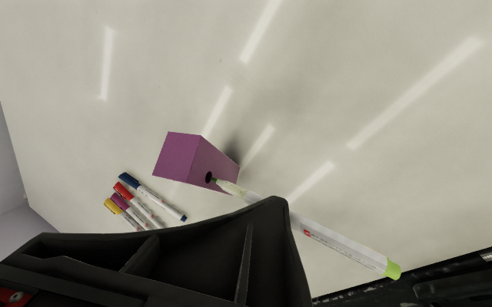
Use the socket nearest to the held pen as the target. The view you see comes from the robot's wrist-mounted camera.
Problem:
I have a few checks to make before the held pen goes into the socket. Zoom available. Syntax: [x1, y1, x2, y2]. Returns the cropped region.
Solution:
[170, 140, 270, 240]
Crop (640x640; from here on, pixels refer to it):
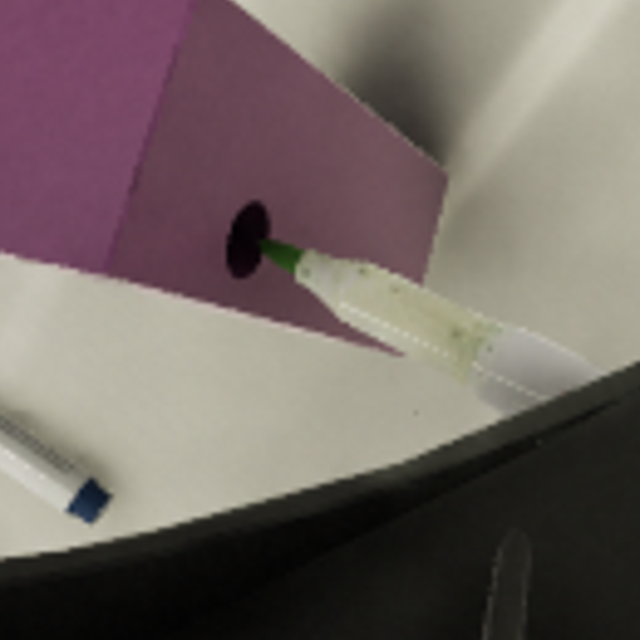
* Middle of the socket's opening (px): [248, 240]
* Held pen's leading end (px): [260, 243]
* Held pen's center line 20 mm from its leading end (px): [386, 306]
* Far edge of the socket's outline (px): [267, 244]
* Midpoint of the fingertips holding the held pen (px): [599, 410]
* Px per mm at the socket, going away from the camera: 3.8
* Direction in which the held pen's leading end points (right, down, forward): [-0.87, -0.36, 0.35]
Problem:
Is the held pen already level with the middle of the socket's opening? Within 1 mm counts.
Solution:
Yes
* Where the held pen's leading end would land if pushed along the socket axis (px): [257, 242]
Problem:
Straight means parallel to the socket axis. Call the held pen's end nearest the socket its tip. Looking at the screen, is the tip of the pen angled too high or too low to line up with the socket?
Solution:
Too high
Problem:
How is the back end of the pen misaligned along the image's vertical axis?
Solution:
Tilted down
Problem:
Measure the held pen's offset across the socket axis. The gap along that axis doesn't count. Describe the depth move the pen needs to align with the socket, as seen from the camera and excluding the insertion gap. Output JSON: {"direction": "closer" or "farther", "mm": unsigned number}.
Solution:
{"direction": "closer", "mm": 2.4}
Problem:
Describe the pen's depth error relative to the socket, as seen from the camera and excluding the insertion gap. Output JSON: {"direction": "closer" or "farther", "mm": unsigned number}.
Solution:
{"direction": "farther", "mm": 2.4}
